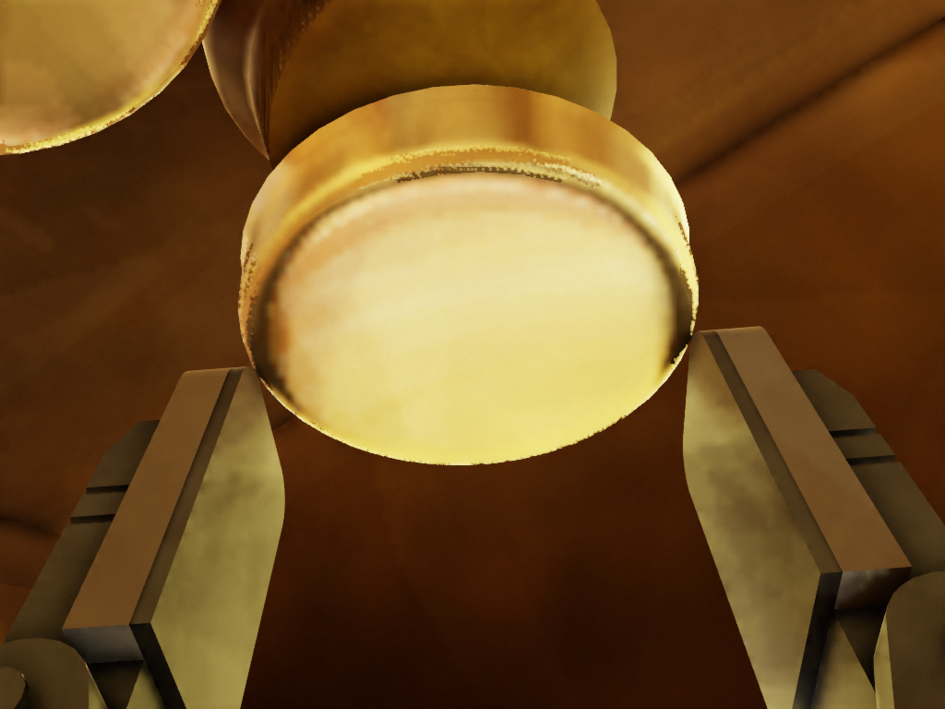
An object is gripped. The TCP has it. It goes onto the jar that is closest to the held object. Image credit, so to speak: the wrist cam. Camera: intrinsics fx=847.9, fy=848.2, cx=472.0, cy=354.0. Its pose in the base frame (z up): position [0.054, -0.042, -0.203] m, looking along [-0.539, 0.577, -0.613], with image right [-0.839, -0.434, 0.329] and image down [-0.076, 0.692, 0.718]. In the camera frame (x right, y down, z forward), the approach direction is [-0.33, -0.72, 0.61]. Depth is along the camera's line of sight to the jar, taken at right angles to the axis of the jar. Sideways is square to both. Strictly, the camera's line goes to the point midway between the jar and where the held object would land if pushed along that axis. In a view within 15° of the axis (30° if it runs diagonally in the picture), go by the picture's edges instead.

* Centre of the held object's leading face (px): (466, 276)
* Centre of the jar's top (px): (451, 128)
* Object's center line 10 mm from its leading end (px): (470, 340)
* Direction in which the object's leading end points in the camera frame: [-0.05, -0.76, 0.65]
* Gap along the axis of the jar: 14.7 mm
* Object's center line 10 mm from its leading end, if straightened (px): (496, 336)

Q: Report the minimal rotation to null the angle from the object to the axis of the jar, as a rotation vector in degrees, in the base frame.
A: [7, -15, 0]

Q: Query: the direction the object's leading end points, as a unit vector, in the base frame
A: [-0.25, -0.13, -0.96]

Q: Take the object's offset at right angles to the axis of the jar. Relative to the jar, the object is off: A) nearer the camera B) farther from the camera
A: B

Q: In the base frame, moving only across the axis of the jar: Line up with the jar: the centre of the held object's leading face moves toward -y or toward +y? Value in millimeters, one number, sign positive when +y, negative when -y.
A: -10.3

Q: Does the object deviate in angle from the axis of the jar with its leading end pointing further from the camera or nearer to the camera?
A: Further

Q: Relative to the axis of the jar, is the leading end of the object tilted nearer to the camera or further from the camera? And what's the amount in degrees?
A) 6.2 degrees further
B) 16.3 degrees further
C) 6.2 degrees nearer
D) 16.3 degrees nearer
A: A

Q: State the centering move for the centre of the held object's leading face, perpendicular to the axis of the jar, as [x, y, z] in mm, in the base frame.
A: [1.7, -10.3, 0.0]

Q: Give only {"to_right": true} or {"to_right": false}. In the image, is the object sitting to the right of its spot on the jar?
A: {"to_right": false}

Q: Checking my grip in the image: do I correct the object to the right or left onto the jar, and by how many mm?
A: Right, 6.5 mm
